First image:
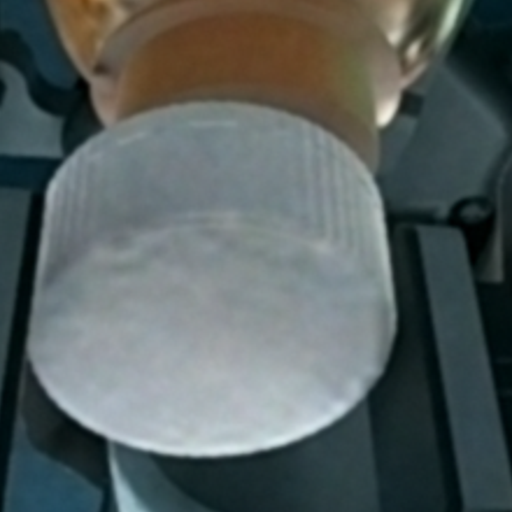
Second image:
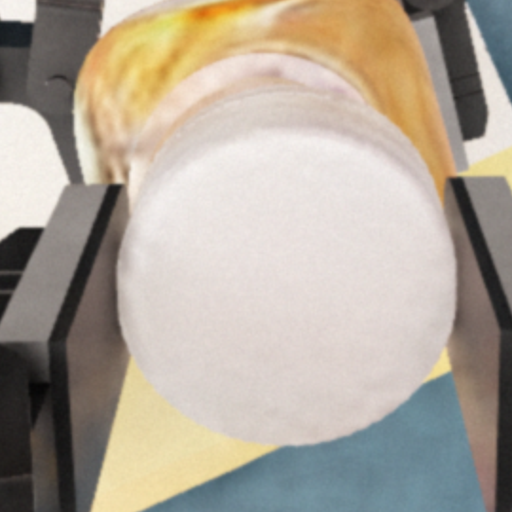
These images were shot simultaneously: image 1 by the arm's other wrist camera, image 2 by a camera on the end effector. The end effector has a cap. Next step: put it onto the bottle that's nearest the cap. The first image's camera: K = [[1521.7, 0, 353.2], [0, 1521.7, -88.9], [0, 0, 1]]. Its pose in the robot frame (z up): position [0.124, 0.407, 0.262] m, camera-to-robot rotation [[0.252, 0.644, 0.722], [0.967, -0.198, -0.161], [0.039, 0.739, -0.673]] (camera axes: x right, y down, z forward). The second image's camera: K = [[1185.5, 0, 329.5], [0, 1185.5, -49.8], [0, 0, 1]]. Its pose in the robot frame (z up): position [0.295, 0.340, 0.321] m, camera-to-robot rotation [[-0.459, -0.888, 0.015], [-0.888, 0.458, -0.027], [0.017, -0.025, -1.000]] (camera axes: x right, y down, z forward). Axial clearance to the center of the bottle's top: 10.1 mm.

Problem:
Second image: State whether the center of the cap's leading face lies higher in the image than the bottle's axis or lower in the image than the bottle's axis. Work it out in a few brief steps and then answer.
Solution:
Leading end at [288, 231], bottle at [261, 202]
Gap along the axis ≈ 10.1 mm
Pushed straight on, it lands at [289, 215]
Its miss has a component of 12.5 px toward the bottom of the picture
Scale that way ≈ 7.5 px/mm
Offset = 12.5 / 7.5 = 1.7 mm
=> Lower
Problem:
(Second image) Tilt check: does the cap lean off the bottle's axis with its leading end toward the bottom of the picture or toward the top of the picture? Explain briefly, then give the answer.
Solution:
Leading end at [288, 231]
10 mm back along its center line: [287, 267]
If it were straight, that would be at [286, 249]
The difference has a component of 19.1 px toward the bottom of the picture
At about 8.59 px/mm, that's 19.1 / 8.59 = 2.2 mm
Its back end leans asin(2.2 / 10) = 13° that way, so its leading end points toward the top of the picture
=> Up
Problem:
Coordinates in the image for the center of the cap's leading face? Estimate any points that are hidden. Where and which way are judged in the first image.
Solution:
[213, 227]
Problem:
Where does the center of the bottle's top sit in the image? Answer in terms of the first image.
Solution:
[244, 162]
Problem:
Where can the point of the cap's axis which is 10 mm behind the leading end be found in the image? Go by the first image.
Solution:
[212, 296]
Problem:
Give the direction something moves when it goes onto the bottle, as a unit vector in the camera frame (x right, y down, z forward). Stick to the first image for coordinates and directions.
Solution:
[-0.04, -0.74, 0.67]
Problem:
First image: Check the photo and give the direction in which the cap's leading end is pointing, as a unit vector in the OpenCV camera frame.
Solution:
[-0.07, -0.57, 0.82]
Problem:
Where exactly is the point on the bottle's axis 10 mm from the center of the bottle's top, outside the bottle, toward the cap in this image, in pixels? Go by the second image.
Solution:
[257, 217]
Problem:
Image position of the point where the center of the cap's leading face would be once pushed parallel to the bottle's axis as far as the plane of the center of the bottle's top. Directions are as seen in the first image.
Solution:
[215, 152]
